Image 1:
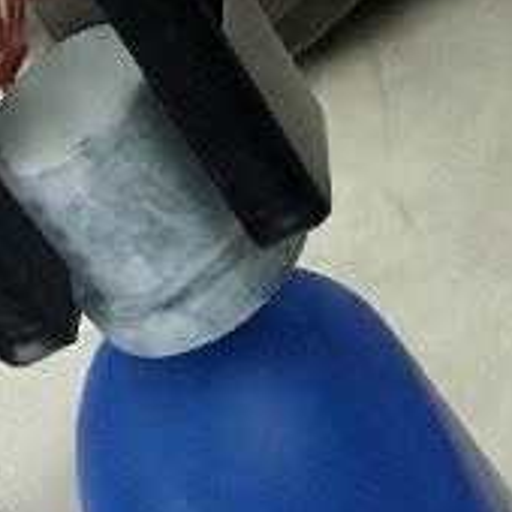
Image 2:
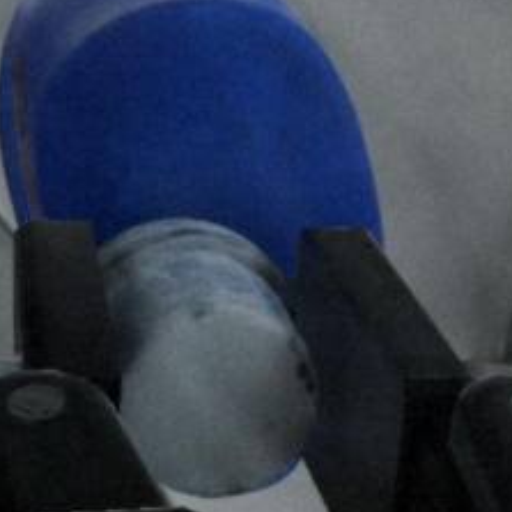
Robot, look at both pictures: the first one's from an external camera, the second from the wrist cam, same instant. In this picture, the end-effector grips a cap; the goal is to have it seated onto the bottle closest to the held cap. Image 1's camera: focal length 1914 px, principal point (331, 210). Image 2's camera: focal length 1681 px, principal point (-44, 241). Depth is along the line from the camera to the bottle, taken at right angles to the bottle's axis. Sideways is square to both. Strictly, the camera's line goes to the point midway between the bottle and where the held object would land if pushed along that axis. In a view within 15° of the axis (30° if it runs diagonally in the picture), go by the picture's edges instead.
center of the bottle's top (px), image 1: (168, 341)
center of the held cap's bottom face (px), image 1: (205, 256)
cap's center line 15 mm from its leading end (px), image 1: (121, 159)
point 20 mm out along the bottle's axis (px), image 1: (68, 213)
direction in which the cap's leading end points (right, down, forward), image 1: [0.49, 0.63, 0.60]
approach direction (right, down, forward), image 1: [0.43, 0.65, 0.63]
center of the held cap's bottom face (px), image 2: (174, 334)
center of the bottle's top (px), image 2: (238, 294)
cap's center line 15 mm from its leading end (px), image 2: (200, 374)
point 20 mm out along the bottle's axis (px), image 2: (266, 339)
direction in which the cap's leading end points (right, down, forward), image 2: [-0.04, -0.21, 0.98]
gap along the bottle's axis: 6 mm
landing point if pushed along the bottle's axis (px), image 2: (169, 321)
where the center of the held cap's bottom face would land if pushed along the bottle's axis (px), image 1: (231, 292)
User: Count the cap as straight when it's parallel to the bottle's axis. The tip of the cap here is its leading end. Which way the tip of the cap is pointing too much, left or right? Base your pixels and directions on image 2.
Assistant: It points too much to the left.
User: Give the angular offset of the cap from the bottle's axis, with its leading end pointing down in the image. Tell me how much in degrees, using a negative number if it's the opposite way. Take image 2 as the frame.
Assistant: -1
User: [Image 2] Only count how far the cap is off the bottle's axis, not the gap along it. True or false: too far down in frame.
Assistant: True
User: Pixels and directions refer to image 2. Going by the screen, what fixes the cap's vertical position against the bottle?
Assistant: Bring it higher
